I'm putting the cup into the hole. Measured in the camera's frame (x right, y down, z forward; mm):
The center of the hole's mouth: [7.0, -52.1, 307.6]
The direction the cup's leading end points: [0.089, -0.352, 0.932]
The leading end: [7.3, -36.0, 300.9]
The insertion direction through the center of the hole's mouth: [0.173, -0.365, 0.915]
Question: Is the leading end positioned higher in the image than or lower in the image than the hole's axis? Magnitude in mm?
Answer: lower, 12 mm

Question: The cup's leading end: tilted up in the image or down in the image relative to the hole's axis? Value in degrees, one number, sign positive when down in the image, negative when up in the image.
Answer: 1

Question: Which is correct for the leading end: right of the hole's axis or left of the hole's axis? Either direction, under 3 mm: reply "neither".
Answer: neither

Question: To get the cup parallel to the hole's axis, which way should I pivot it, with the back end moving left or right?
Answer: left
